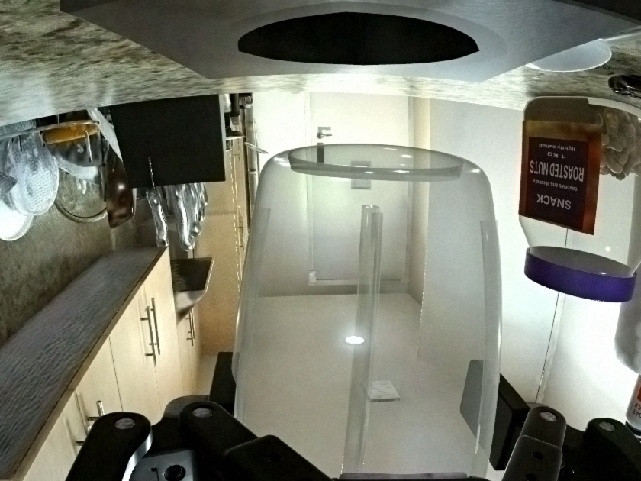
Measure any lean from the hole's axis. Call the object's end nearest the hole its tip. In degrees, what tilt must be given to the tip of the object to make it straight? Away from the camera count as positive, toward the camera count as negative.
-8°
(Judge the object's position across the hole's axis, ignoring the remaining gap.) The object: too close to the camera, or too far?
Too close
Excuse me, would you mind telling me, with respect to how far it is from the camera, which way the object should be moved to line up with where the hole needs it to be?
Farther from the camera
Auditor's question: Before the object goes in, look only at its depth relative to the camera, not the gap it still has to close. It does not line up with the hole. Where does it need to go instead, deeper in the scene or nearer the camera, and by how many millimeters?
Deeper in the scene, 13.7 mm
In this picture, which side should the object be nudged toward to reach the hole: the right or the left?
It should be nudged toward the left.
